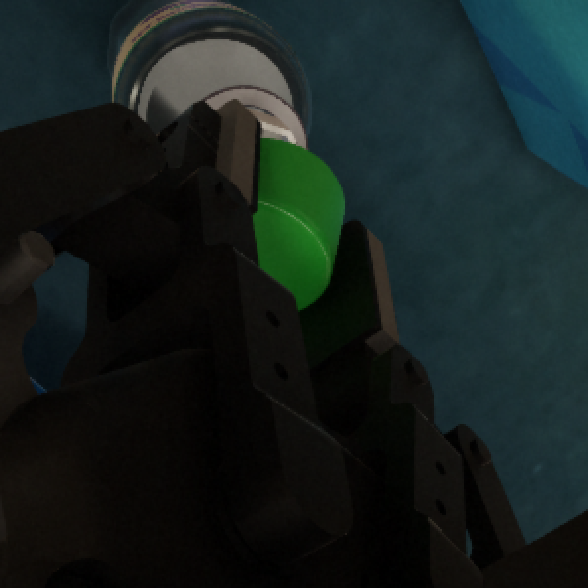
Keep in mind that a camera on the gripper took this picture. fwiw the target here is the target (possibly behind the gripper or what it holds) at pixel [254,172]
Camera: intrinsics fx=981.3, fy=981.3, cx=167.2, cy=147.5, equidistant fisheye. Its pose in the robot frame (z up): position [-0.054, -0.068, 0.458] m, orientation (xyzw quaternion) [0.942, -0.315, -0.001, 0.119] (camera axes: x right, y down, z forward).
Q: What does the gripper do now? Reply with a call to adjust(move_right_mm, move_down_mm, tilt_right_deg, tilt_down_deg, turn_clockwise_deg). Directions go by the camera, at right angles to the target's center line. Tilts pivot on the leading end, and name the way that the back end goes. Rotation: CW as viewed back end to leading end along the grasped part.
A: adjust(2.1, 2.4, 19, -22, 0)

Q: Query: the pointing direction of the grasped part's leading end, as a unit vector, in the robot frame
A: [0.49, 0.11, -0.86]

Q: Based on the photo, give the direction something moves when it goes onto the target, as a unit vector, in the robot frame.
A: [0.00, 0.00, -1.00]

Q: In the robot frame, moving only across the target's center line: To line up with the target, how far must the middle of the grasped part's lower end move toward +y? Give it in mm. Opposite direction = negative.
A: -3

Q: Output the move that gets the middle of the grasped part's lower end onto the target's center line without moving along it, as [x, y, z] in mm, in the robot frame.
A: [0.3, -3.2, 0.0]

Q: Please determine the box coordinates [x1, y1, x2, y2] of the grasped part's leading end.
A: [196, 137, 345, 257]

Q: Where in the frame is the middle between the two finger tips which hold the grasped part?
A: (271, 214)

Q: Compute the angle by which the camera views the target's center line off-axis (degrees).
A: 17.2°

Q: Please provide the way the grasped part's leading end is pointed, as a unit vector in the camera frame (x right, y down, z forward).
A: [0.26, -0.57, 0.78]

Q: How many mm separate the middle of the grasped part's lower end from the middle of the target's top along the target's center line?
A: 32 mm

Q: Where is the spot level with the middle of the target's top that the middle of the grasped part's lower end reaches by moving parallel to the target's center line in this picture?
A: (246, 162)

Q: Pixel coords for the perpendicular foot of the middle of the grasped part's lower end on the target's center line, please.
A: (279, 211)
